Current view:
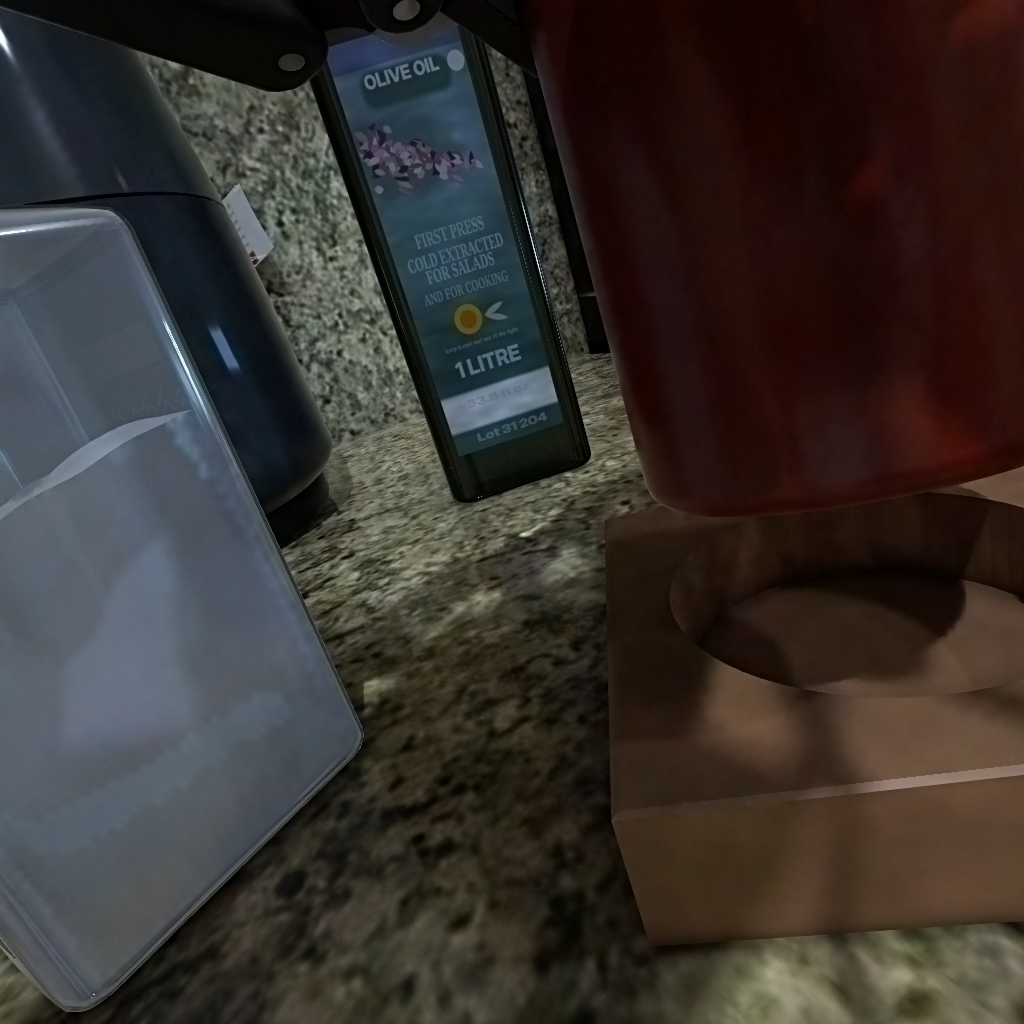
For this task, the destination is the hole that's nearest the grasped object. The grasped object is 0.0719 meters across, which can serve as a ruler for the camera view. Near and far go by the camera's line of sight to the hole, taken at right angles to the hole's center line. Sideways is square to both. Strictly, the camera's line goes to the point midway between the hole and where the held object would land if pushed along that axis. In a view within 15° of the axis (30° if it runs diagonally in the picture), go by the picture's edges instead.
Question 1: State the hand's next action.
Tilt the grasped object's upper end 5° right and 10° to the near side, pivoting on its leading end. Shift the grasped object 0.7 mm left and 1.4 mm to the far side. Then slide it straight in.
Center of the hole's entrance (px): [861, 571]
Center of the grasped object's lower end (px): [853, 459]
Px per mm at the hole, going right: 5.9
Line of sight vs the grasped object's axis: 79°
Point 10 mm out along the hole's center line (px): [856, 524]
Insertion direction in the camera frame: [0.28, 0.90, 0.34]
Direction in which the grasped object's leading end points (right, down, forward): [0.28, 0.95, 0.15]
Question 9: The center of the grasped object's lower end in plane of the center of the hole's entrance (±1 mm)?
No
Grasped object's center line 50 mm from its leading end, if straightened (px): [820, 151]
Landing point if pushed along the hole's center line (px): [866, 574]
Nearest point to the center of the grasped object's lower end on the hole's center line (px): [849, 457]
